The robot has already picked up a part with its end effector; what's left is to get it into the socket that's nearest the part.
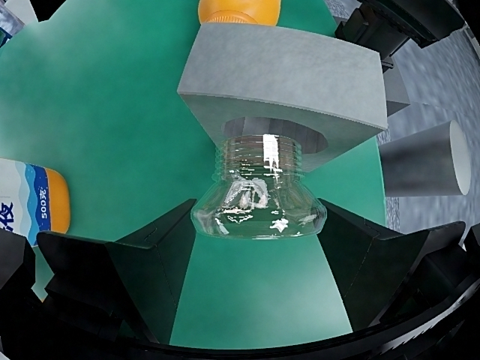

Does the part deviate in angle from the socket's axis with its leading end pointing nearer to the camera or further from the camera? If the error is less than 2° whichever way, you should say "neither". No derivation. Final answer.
Further
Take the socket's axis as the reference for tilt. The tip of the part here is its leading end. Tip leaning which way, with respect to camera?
Away from the camera.
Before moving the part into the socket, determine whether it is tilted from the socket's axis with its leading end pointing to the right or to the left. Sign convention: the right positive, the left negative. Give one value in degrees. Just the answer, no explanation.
-10
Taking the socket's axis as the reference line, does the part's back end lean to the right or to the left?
Right
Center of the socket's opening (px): x=274, y=139
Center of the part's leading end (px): x=258, y=148
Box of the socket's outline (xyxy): [221, 116, 327, 154]
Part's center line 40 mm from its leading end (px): x=259, y=227
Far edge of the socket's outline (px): x=270, y=151
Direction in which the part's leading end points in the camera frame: [0.00, -0.99, 0.15]
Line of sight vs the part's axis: 73°
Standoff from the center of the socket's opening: 6.0 mm
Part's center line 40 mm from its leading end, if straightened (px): x=244, y=225
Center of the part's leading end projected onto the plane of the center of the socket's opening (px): x=260, y=137
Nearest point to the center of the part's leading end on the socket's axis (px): x=272, y=150
